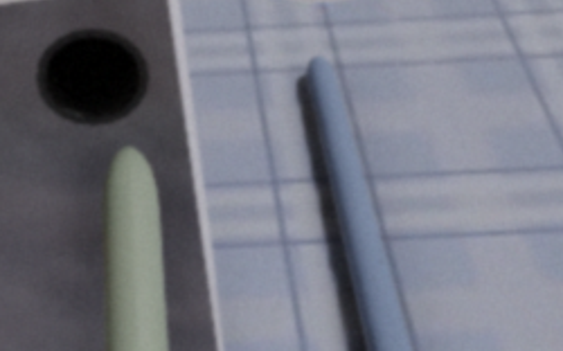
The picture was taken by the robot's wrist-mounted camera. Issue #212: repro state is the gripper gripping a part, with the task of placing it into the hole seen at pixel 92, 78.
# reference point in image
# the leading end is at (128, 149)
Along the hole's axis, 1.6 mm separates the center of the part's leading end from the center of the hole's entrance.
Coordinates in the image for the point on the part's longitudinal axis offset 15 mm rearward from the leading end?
(133, 281)

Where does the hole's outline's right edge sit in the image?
(139, 77)

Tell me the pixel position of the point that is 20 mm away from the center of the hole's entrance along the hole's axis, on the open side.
(92, 218)

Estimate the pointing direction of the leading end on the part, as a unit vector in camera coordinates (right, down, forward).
[-0.02, -0.86, 0.51]

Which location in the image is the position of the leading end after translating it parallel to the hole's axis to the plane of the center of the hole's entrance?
(127, 139)

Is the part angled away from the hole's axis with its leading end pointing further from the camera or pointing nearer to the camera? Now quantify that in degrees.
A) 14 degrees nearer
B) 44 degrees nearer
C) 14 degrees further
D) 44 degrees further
A

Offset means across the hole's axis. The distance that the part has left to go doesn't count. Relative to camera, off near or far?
Far

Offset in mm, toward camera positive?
-6.9 mm
